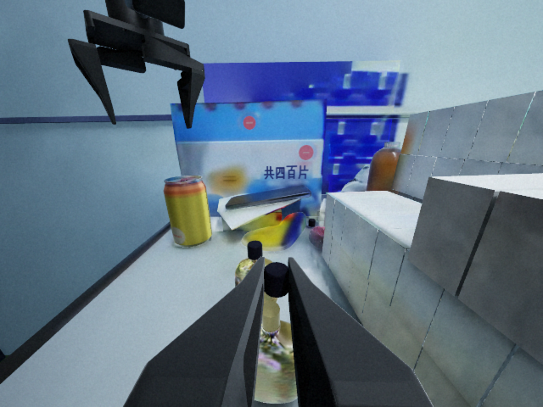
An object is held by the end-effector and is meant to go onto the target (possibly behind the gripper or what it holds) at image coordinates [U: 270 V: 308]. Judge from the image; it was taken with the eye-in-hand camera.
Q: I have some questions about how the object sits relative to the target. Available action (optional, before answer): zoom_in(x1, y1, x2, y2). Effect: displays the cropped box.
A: zoom_in(220, 250, 320, 350)
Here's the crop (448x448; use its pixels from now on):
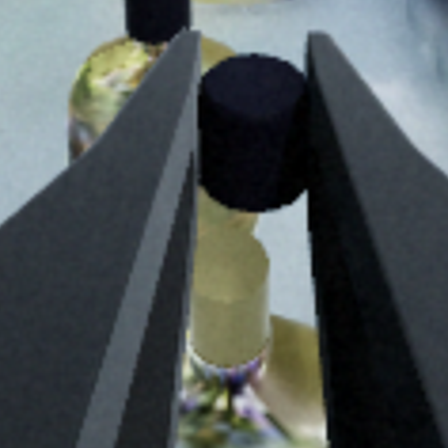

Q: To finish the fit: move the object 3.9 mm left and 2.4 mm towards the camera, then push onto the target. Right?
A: Not yet. Tilt the object's top 4.5° towards the camera, pivoting on its lower end. Then make that move, and push it straight on.
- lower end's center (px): (254, 174)
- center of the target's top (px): (227, 263)
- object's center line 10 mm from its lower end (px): (254, 108)
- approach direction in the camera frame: [0.02, 0.95, 0.32]
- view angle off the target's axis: 41.4°
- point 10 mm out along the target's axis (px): (225, 205)
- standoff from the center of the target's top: 12.7 mm
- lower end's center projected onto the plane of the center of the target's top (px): (255, 247)
